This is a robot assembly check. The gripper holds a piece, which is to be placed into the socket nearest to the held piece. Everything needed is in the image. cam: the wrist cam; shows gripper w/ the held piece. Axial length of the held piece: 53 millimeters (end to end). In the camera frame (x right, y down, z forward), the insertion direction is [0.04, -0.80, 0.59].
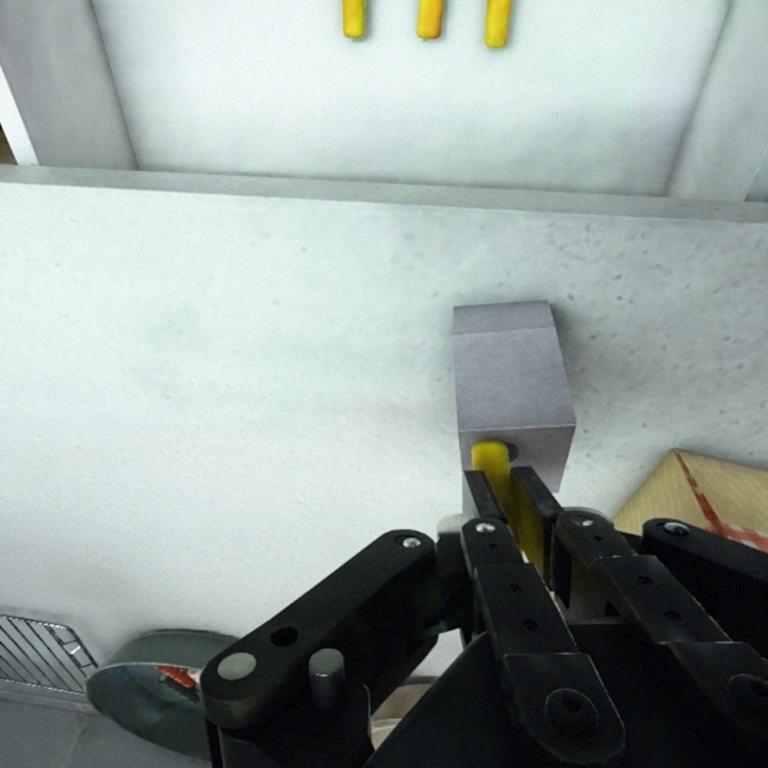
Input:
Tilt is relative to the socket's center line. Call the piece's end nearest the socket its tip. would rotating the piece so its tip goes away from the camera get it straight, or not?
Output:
yes

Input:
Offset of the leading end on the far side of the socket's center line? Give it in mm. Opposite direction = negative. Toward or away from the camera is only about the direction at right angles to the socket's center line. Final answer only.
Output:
-8

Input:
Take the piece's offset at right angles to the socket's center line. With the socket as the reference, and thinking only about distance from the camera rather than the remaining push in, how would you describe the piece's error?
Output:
Closer to the camera than the target
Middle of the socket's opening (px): (495,453)
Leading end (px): (489,443)
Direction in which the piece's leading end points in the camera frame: [0.01, -0.88, 0.48]

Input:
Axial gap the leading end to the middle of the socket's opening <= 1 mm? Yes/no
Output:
Yes
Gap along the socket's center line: 0 mm
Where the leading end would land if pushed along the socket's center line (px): (488,442)
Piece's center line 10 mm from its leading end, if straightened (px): (491,469)
